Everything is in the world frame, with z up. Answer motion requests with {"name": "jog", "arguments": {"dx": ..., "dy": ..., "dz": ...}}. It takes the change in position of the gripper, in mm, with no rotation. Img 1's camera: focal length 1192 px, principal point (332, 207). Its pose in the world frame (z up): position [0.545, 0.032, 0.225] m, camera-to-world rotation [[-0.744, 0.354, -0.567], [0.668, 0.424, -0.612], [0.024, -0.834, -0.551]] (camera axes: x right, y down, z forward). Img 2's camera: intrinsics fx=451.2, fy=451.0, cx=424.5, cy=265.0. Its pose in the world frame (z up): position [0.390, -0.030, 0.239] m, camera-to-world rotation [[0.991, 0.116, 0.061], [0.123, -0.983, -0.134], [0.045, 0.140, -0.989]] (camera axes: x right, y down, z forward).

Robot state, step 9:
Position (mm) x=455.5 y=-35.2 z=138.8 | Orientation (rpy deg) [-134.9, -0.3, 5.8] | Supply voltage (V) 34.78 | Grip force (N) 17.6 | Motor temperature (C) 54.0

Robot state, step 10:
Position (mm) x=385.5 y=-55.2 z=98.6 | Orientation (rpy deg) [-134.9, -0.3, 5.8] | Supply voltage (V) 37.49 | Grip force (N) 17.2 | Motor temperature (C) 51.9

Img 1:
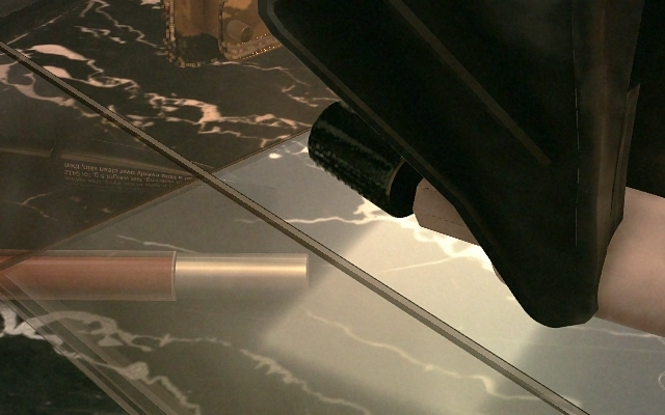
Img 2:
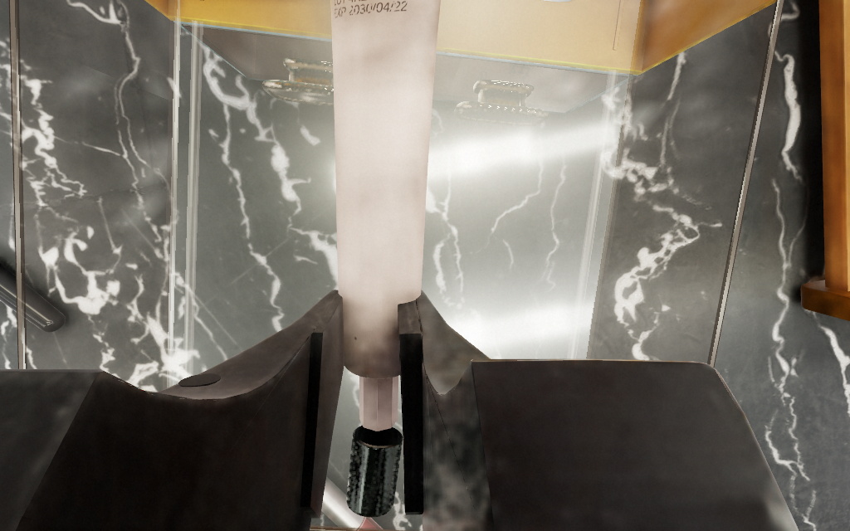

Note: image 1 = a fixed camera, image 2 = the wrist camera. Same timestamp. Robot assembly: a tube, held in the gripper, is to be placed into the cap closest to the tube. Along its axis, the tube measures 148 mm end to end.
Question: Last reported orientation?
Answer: [-134.9, -0.3, 5.8]
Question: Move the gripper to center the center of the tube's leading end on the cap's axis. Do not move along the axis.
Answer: {"name": "jog", "arguments": {"dx": 0.4, "dy": 0.0, "dz": 1.6}}
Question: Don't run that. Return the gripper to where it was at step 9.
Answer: {"name": "jog", "arguments": {"dx": 70.0, "dy": 20.0, "dz": 40.2}}
